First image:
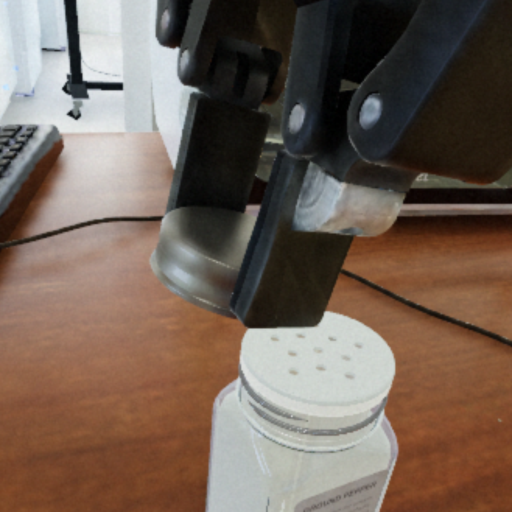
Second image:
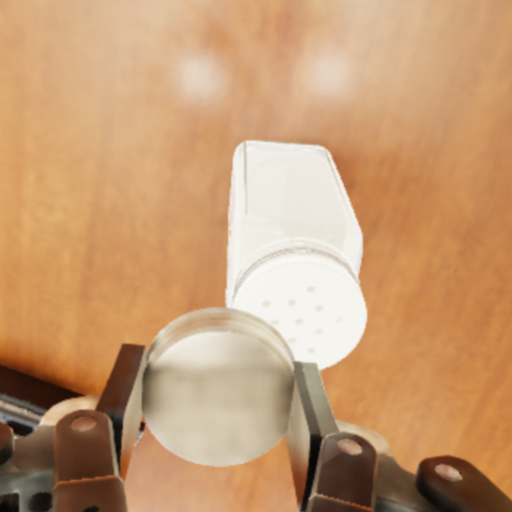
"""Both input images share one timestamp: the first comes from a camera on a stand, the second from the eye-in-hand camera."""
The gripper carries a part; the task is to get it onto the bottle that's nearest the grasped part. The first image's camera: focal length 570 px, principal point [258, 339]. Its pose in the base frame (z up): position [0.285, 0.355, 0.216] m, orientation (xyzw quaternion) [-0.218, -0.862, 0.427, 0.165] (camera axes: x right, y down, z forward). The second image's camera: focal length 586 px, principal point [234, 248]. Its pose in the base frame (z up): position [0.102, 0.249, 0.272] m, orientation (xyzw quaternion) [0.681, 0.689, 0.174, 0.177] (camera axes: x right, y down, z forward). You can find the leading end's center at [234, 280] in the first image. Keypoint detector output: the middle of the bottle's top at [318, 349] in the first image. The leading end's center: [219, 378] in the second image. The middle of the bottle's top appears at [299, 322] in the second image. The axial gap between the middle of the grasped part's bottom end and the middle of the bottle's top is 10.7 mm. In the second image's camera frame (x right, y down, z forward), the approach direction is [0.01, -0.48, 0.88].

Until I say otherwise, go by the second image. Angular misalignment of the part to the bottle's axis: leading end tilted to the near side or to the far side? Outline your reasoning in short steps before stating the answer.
If it were straight, the part would be seen about 41° from end-on
It's seen about 29° from end-on
Its back end leans 41 - 29 = 12° to the near side, so its leading end points to the far side
Final answer: far side
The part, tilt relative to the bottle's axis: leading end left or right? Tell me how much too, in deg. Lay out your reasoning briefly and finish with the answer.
Leading end at [219, 378]
10 mm back along its center line: [219, 396]
If it were straight, that would be at [218, 402]
The difference has a component of 0.7 px right
At about 3.65 px/mm, that's 0.7 / 3.65 = 0.2 mm
Its back end leans asin(0.2 / 10) = 1° that way, so its leading end points left
Final answer: 1° left
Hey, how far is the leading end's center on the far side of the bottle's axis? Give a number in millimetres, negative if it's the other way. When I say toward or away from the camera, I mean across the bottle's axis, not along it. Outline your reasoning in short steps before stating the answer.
The second image: leading end at [219, 378], bottle at [299, 322]
The first image: leading end at [234, 280], bottle at [318, 349]
Let g be the gap along the axis, d the offset away from the second image's camera, and s the offset to the right in the second image
s ≈ -24.0 mm
In the second image it looks 12.7 mm out along the axis: 0.59 g + 0.8 d + 0.09 s = 12.7
In the first image it looks 13.6 mm out along the axis: 0.81 g - 0.43 d - 0.4 s = 13.6
Solving: g = 10.6 mm, d = 10.7 mm
Final answer: 10.7
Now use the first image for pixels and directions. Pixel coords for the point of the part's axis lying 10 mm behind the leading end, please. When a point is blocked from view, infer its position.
[245, 245]
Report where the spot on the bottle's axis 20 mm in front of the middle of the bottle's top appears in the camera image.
[332, 282]
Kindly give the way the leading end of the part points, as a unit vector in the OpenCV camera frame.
[-0.28, 0.84, 0.47]
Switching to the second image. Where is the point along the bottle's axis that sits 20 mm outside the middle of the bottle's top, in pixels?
[306, 366]
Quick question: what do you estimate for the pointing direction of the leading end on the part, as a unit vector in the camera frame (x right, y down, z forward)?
[0.00, -0.28, 0.96]
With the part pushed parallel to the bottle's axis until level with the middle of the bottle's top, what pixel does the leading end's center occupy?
[220, 354]
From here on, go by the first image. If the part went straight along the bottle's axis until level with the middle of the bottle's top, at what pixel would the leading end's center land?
[232, 314]
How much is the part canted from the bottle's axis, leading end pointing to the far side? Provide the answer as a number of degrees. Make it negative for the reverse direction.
-7
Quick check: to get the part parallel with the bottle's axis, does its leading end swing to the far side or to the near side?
far side
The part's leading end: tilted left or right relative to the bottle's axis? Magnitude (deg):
10° left
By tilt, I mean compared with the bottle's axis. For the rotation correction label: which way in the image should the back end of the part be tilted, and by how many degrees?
Left, 10°
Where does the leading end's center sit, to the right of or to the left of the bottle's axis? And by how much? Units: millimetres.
23.9 mm left
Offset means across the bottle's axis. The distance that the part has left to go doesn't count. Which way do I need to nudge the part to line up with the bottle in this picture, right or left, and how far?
Right, 23.9 mm
